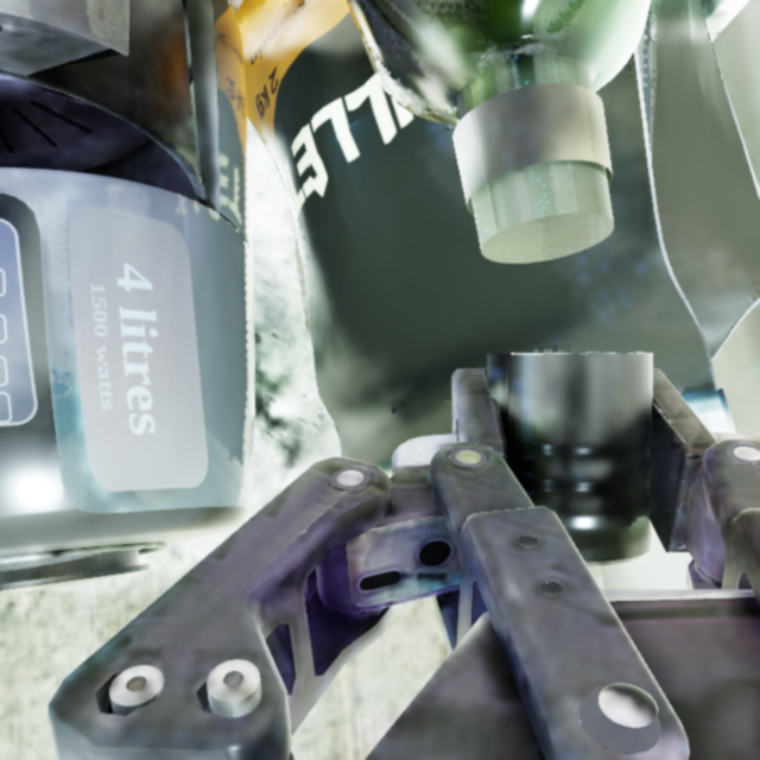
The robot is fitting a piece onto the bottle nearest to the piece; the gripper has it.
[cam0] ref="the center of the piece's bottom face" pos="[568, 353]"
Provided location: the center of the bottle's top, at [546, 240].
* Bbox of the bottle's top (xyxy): [481, 212, 613, 263]
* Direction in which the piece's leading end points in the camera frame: [-0.01, -1.00, -0.04]
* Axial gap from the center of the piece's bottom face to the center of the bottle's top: 26 mm
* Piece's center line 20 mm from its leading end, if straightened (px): [585, 456]
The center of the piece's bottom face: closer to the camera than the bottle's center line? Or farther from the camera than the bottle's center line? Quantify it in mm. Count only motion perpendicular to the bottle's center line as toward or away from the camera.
8 mm closer
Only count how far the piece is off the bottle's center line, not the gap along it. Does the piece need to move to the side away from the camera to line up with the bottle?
Yes
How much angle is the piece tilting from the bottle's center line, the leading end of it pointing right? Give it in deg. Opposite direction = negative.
10
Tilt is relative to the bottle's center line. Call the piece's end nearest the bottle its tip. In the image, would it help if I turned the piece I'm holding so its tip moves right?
No
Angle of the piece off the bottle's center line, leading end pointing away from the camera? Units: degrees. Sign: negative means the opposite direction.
-11
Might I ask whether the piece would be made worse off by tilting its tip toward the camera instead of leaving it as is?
Yes
